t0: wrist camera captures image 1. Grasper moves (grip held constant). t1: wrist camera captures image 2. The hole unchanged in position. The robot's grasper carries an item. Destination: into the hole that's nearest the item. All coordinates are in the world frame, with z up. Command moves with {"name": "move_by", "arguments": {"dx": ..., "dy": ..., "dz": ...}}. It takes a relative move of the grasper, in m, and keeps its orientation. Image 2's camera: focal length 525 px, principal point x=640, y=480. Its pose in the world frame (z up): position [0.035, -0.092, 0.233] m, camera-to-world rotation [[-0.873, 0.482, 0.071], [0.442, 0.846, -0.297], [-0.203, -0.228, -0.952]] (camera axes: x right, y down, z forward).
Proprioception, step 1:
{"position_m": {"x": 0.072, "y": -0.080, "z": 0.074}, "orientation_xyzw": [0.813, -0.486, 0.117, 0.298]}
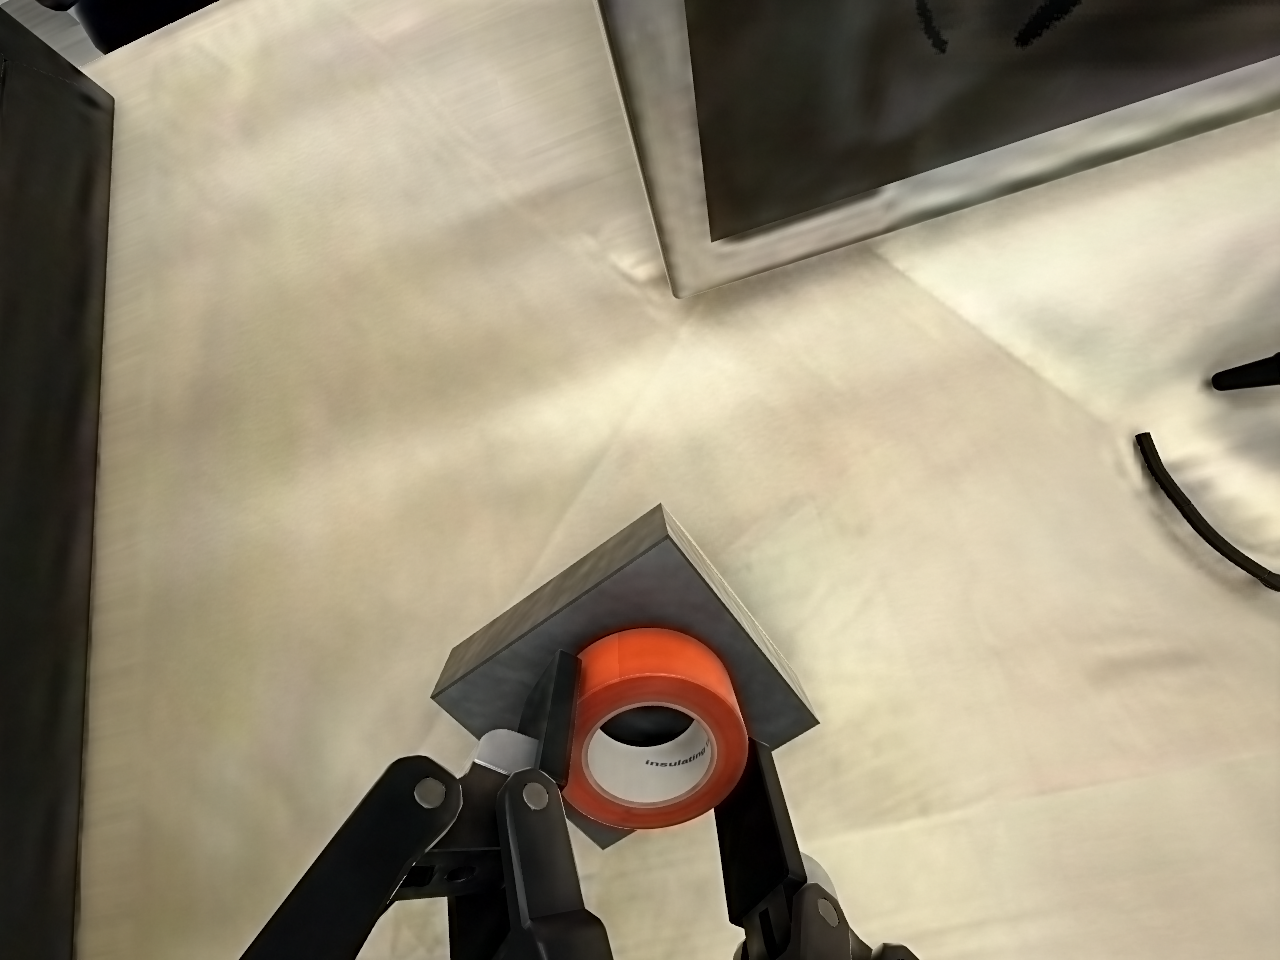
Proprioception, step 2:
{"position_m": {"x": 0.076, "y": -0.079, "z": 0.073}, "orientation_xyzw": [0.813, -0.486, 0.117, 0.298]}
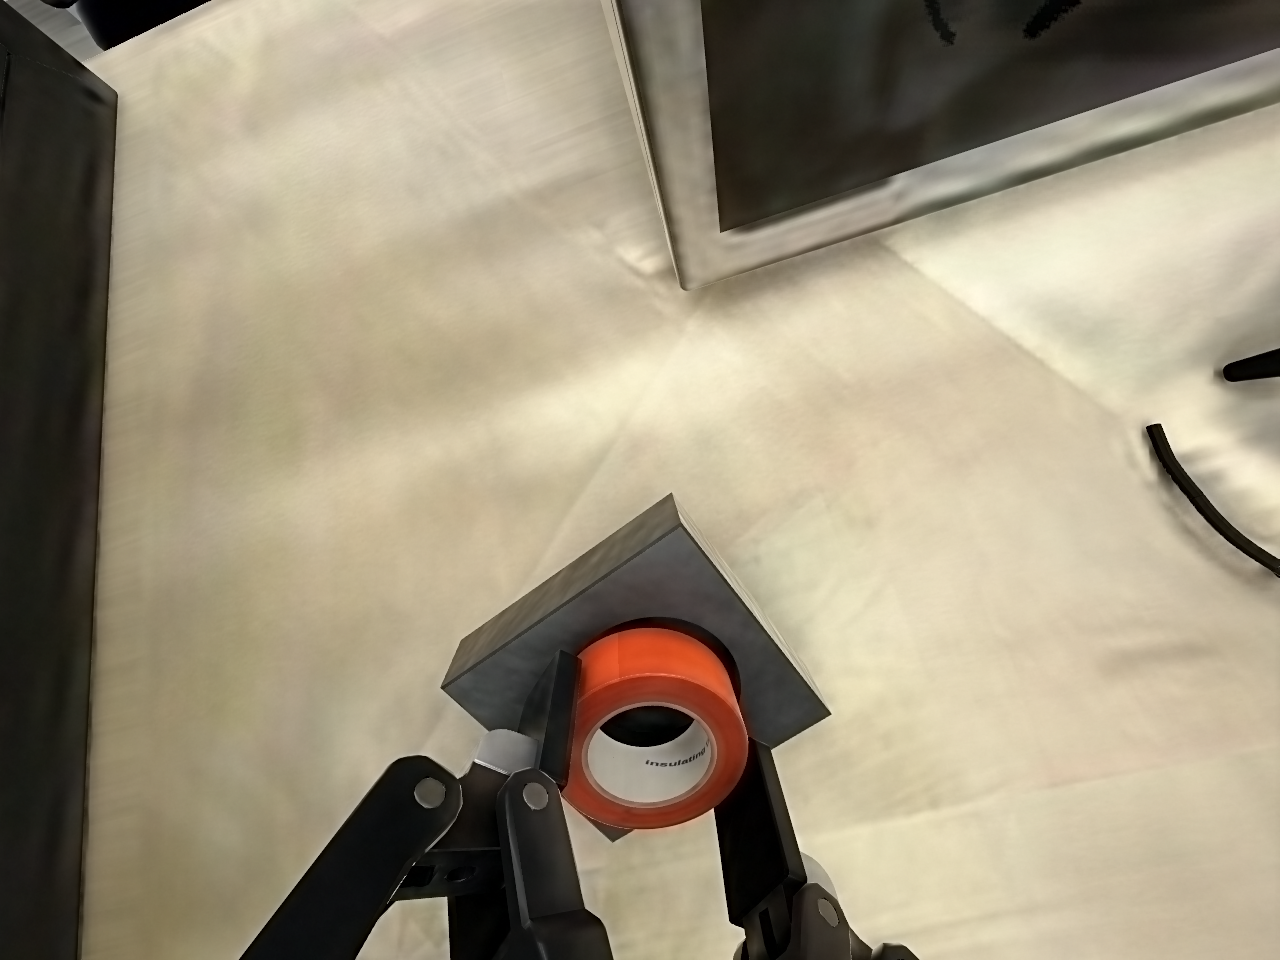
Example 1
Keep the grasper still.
{"name": "move_by", "arguments": {"dx": 0.000, "dy": 0.000, "dz": 0.000}}
